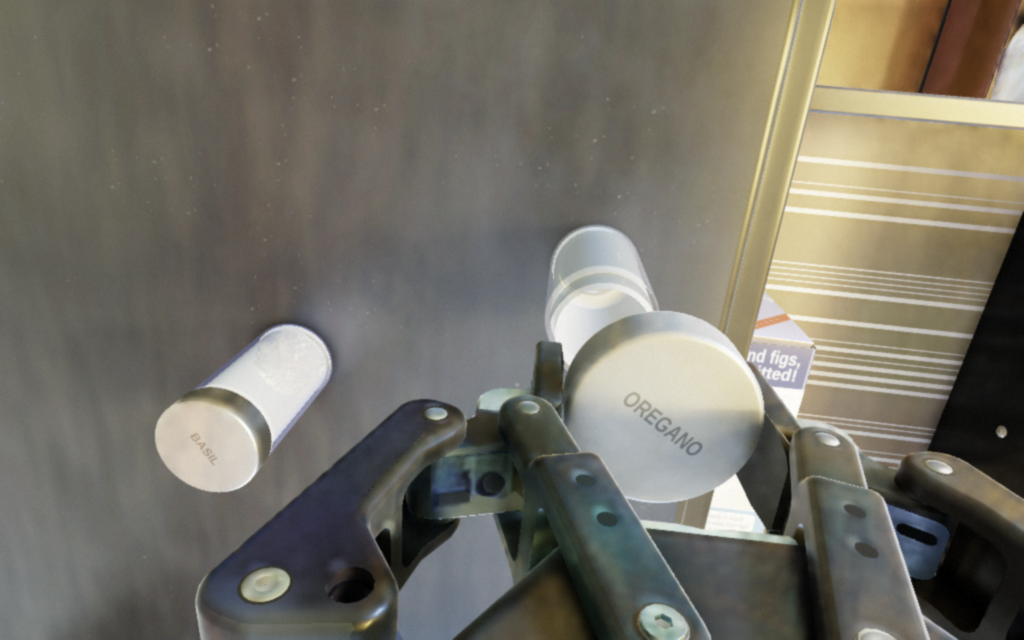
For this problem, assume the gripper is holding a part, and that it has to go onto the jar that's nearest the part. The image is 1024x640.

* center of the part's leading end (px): (653, 394)
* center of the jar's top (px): (601, 322)
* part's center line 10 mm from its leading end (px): (660, 415)
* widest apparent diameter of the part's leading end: 185 px
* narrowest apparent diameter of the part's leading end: 159 px
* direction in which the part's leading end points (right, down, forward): [0.06, -0.37, 0.93]
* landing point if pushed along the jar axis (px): (625, 289)

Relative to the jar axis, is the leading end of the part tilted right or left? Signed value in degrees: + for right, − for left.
-1

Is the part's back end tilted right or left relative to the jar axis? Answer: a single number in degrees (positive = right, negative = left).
1

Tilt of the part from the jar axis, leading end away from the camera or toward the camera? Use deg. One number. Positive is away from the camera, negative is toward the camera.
0

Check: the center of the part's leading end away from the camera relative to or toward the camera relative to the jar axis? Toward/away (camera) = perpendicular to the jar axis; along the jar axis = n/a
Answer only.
toward
